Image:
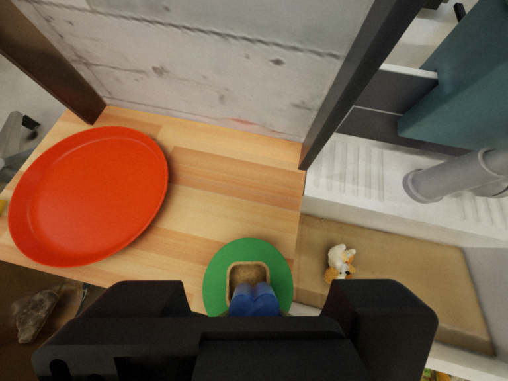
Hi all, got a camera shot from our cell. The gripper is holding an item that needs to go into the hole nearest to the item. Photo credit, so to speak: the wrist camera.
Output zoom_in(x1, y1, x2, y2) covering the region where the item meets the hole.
zoom_in(210, 230, 350, 370)
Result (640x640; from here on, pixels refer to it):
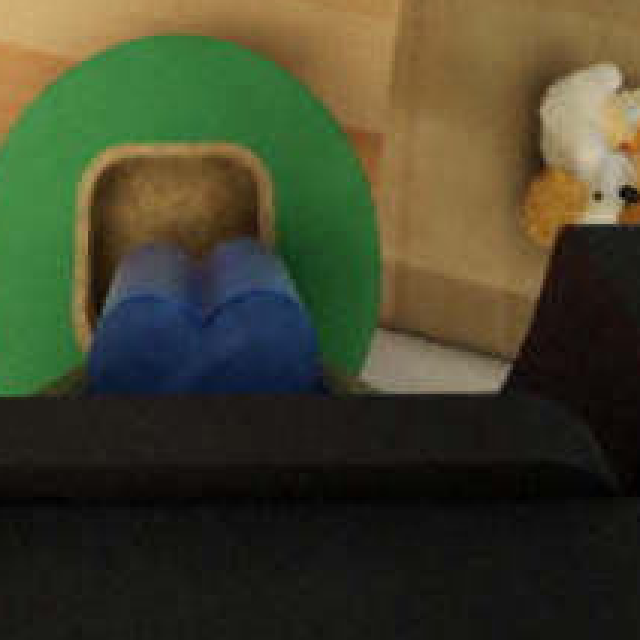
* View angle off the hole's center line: 12°
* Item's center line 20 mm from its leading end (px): (203, 380)

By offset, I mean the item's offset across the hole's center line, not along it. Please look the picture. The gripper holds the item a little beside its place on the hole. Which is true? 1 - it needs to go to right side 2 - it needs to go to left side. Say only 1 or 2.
2

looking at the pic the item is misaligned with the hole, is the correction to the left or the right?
to the left
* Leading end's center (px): (201, 340)
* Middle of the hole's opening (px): (175, 251)
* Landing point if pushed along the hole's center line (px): (201, 334)

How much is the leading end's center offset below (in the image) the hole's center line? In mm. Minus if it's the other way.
15

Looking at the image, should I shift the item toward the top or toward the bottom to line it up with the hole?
Shift it toward the top of the image.

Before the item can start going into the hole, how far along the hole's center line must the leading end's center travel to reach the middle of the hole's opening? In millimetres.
Unclear from nearly end-on: roughly 0 to 7 mm. A look from the side would help.
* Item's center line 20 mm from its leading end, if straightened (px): (204, 381)
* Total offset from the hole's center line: 16 mm
